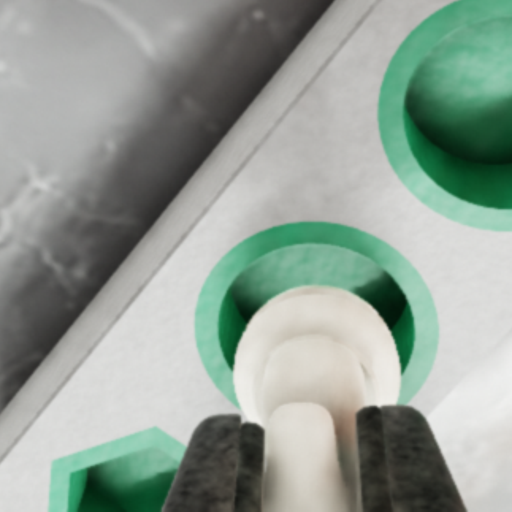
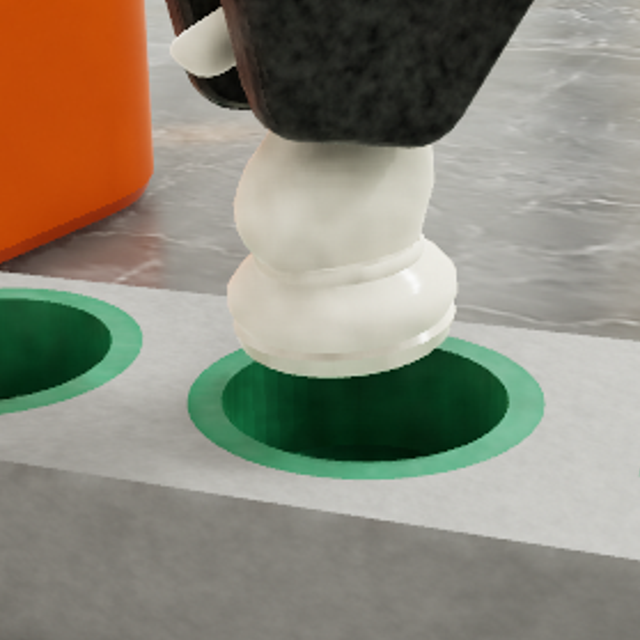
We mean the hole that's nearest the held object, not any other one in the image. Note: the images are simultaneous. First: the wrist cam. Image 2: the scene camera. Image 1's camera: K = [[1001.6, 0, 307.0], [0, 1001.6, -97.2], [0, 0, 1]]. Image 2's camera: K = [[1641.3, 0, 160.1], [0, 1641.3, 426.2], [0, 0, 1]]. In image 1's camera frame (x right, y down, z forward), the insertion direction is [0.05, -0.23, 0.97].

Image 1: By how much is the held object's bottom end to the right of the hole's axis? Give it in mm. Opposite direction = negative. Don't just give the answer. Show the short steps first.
Leading end at [318, 352], hole at [315, 331]
Gap along the axis ≈ 5.6 mm
Pushed straight in, it lands at [320, 320]
Its miss has a component of 3.5 px to the right
Scale that way ≈ 8.35 px/mm
Offset = 3.5 / 8.35 = 0.4 mm
So: 0.4
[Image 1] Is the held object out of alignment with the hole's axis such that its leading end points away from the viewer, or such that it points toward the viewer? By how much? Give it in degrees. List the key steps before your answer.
If it were straight, the held object would be seen about 38° from end-on
It's seen about 34° from end-on
Its rear end leans 38 - 34 = 4° toward the viewer, so its leading end points away from the viewer
So: 4° away
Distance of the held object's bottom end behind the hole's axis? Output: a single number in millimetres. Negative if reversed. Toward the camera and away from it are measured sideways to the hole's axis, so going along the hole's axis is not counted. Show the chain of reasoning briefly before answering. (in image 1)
Image 1: leading end at [318, 352], hole at [315, 331]
Image 2: leading end at [344, 334], hole at [363, 396]
Let g be the gap along the axis, d the offset away from image 1's camera, and s the offset to the right in image 1
s ≈ 0.4 mm
In image 1 it looks 2.1 mm out along the axis: 0.6 g + 0.8 d = 2.1
In image 2 it looks 5.1 mm out along the axis: 0.9 g + 0.13 d + 0.41 s = 5.1
Solving: g = 5.7 mm, d = -1.7 mm
So: -1.7
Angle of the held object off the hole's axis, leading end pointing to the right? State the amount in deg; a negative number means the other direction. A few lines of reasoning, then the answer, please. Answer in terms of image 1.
Leading end at [318, 352]
20 mm back along its center line: [311, 480]
If it were straight, that would be at [309, 492]
The difference has a component of 0.9 px to the right
At about 10.57 px/mm, that's 0.9 / 10.57 = 0.1 mm
Its rear end leans asin(0.1 / 20) = 0° that way
So: 0
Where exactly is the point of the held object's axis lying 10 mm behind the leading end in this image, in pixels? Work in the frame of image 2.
[336, 218]
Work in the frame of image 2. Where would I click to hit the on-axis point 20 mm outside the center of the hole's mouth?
[365, 163]
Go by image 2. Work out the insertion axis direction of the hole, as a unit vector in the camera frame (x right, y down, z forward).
[0.05, 0.90, 0.44]
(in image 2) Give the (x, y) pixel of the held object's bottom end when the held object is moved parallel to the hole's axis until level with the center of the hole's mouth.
[344, 396]
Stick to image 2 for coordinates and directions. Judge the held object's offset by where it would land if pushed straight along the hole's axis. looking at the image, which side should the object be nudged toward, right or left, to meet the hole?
right
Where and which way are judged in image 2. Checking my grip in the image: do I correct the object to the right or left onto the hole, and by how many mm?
Right, 1.6 mm
